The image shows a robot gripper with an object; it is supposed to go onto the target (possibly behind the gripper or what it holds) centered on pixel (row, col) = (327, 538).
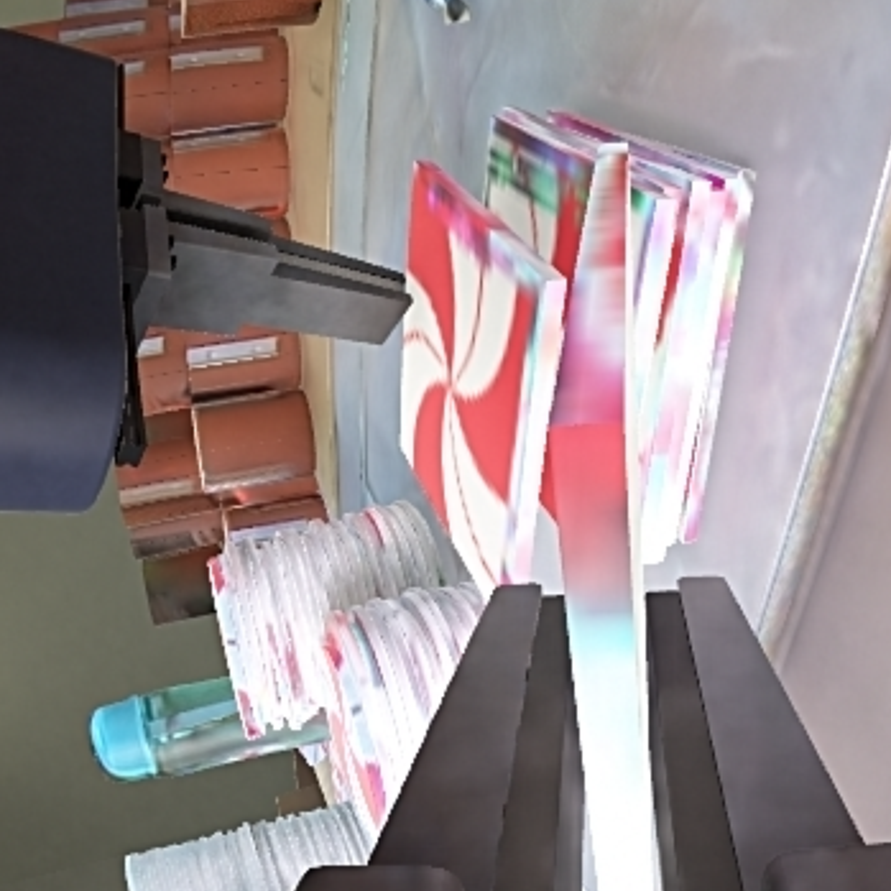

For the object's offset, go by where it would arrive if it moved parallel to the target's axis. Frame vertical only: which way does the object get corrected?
Toward the top
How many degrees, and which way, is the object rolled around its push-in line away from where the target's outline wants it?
2° clockwise.
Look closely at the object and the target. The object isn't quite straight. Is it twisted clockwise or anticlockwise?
clockwise
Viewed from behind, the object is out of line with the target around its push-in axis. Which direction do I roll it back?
Counterclockwise
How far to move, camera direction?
8.0 mm toward the camera.
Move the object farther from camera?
No
